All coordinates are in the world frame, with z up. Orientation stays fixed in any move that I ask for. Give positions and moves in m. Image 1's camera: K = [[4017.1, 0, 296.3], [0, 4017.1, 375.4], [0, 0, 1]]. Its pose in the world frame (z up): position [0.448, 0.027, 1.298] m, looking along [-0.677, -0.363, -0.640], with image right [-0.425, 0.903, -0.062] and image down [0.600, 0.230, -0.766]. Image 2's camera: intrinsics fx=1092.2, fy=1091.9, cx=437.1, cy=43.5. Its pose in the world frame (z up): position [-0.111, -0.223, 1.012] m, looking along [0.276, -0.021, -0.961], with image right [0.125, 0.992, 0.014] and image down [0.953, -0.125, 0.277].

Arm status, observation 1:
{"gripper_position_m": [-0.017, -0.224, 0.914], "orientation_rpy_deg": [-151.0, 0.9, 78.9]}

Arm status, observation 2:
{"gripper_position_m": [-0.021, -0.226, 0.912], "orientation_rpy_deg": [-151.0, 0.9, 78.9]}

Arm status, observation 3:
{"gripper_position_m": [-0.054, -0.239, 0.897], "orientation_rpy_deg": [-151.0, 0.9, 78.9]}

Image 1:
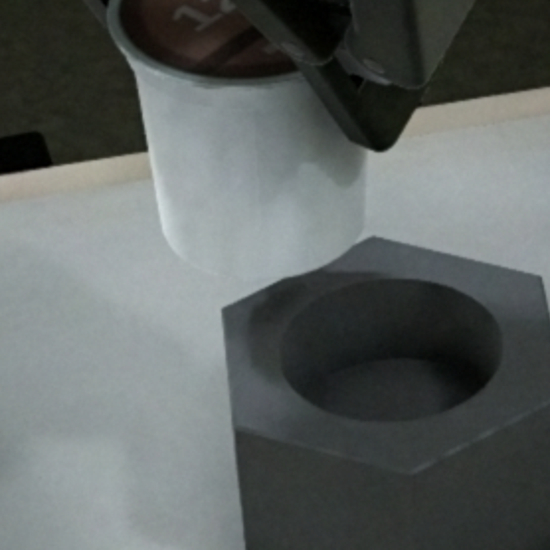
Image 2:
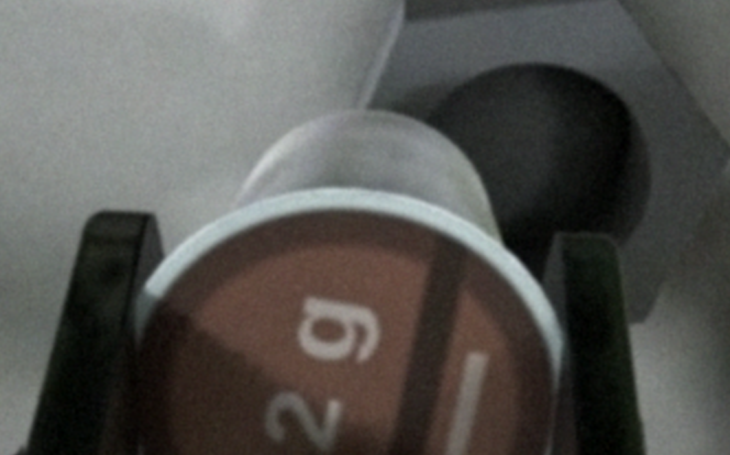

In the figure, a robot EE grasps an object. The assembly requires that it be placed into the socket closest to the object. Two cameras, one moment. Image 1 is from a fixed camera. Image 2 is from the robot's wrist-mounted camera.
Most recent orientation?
[-151.0, 0.9, 78.9]
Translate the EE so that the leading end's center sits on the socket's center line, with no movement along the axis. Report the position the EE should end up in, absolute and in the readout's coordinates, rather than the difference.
[-0.050, -0.214, 0.897]
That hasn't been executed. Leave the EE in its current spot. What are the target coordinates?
[-0.054, -0.239, 0.897]
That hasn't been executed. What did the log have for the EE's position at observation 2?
[-0.021, -0.226, 0.912]
